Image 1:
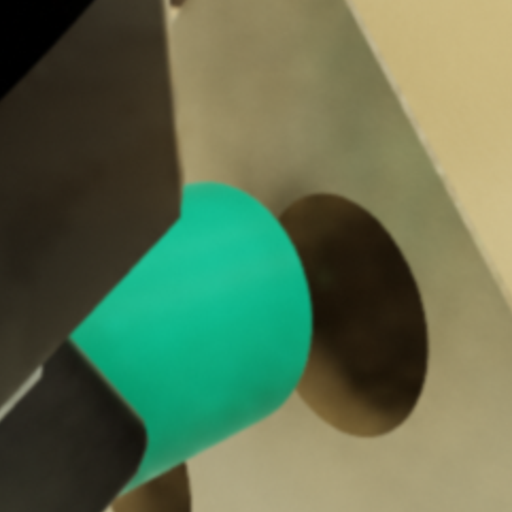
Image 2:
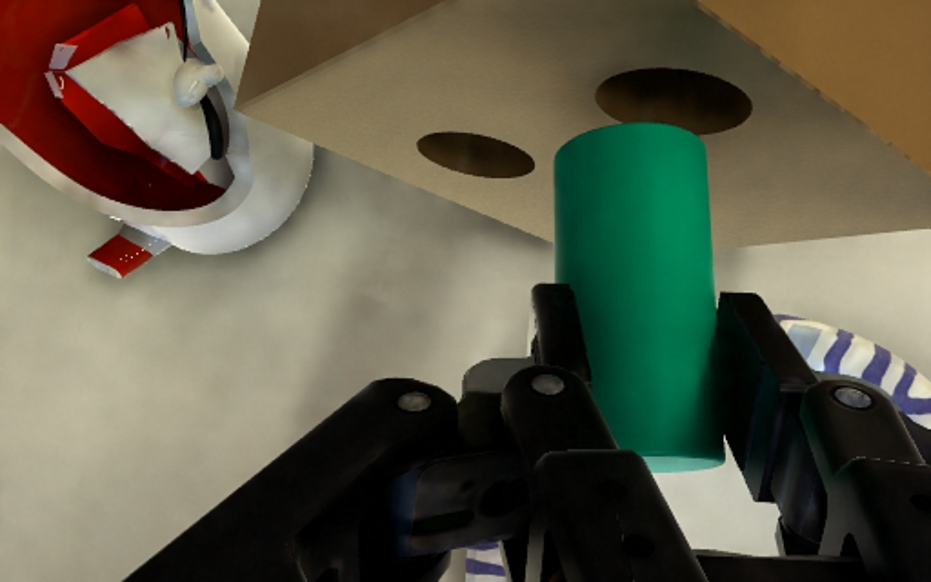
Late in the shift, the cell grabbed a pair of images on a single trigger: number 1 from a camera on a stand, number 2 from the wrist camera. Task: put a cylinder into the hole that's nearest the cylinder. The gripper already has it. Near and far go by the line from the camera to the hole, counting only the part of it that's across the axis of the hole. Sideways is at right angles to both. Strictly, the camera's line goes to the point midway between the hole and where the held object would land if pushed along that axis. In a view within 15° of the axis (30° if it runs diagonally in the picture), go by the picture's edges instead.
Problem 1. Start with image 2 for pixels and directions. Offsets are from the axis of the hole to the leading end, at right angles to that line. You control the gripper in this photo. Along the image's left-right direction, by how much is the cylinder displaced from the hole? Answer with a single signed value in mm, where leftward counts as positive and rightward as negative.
+7 mm
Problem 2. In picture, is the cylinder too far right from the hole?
No
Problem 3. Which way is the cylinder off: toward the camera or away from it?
Toward the camera, 3 mm.
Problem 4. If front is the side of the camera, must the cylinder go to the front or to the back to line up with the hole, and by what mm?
To the back, 3 mm.
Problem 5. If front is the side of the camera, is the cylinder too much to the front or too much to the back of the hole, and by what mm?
Too much to the front, 3 mm.
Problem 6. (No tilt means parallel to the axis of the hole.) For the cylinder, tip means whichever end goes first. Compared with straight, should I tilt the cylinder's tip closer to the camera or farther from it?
Closer to the camera.
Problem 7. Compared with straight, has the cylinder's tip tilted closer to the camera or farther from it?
Farther from the camera.
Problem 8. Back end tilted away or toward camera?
toward
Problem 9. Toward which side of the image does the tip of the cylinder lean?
Left
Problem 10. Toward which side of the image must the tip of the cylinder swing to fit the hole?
Right
